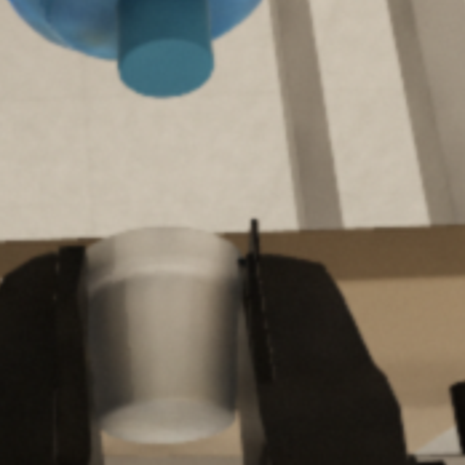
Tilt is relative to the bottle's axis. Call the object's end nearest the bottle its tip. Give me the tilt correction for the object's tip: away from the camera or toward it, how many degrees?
Toward the camera, 4.6°
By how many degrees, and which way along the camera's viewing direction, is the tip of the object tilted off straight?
4.6° away from the camera
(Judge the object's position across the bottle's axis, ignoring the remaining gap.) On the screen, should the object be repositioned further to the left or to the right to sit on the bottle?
It should be repositioned further to the right.
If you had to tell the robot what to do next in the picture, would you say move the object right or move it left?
I'd say move it right.
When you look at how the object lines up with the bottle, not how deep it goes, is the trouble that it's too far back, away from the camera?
Yes
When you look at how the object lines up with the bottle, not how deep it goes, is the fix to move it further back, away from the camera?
No
